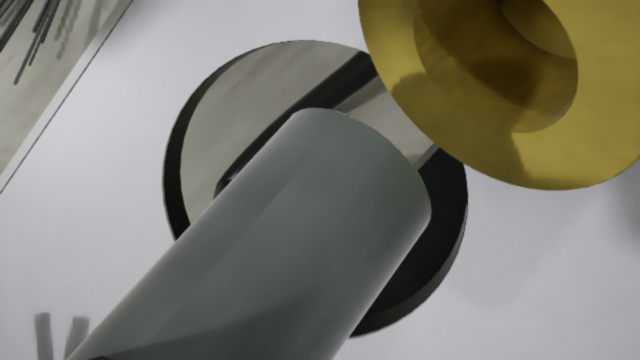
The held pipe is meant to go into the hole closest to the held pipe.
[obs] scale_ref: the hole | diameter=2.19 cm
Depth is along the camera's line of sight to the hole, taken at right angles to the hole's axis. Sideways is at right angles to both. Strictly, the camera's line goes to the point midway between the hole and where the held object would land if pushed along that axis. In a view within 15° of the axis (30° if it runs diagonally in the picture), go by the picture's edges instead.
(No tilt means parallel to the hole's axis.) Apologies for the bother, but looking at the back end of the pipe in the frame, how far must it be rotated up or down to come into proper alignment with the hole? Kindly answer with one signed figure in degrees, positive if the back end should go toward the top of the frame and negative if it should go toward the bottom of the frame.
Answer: +7°
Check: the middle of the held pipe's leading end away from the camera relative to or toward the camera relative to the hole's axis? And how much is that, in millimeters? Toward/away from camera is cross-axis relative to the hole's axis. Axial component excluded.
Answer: Away, 12 mm
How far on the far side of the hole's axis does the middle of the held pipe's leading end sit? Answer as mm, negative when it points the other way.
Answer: 12
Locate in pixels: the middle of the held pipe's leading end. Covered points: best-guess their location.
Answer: (356, 173)
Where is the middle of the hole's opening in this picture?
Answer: (489, 56)
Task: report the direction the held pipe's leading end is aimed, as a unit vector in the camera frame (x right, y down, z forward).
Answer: [0.57, -0.68, 0.46]
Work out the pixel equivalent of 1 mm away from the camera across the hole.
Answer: 6.2
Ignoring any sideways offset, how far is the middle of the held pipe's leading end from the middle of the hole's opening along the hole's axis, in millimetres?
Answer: 17 mm
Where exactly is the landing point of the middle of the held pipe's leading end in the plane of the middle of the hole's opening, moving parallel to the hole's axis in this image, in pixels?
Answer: (436, 98)
